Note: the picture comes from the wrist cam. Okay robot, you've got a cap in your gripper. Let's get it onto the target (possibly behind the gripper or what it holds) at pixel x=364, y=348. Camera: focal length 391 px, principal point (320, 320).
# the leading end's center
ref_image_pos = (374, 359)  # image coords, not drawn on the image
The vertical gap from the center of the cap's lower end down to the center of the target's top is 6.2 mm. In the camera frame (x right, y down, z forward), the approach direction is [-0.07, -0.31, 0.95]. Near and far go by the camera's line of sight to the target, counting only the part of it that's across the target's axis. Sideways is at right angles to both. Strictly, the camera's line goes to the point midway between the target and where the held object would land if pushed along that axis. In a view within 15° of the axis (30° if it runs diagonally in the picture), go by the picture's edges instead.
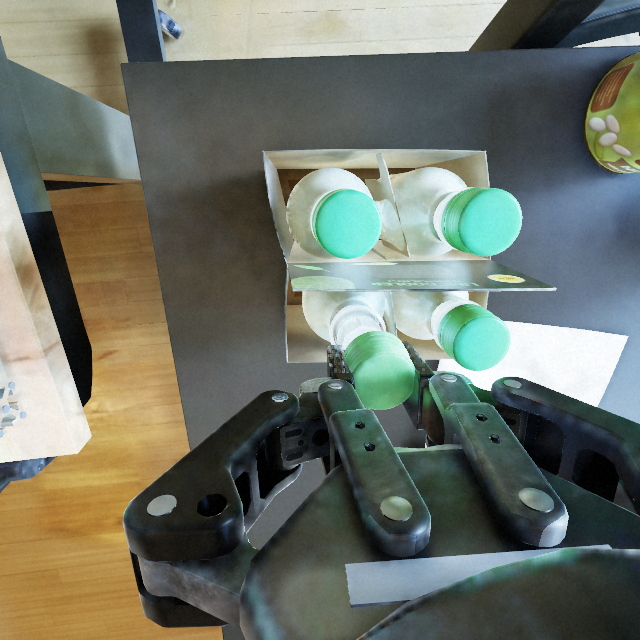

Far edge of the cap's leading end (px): (386, 383)
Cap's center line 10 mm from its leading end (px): (379, 372)
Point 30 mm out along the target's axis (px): (380, 381)
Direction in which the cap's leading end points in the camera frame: [-0.07, -0.41, 0.91]
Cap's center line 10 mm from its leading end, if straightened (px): (379, 369)
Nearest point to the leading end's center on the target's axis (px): (367, 354)
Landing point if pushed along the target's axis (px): (371, 353)
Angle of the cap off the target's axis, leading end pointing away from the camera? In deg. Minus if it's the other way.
-6
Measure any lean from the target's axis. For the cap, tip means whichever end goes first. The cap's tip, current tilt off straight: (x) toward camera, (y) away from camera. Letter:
x
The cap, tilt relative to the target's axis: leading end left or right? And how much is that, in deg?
3° right
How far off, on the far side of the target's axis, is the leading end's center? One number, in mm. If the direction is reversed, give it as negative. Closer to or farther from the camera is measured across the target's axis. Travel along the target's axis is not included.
3.2
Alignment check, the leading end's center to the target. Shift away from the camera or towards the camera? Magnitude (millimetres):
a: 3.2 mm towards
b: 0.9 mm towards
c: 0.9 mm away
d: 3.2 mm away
a
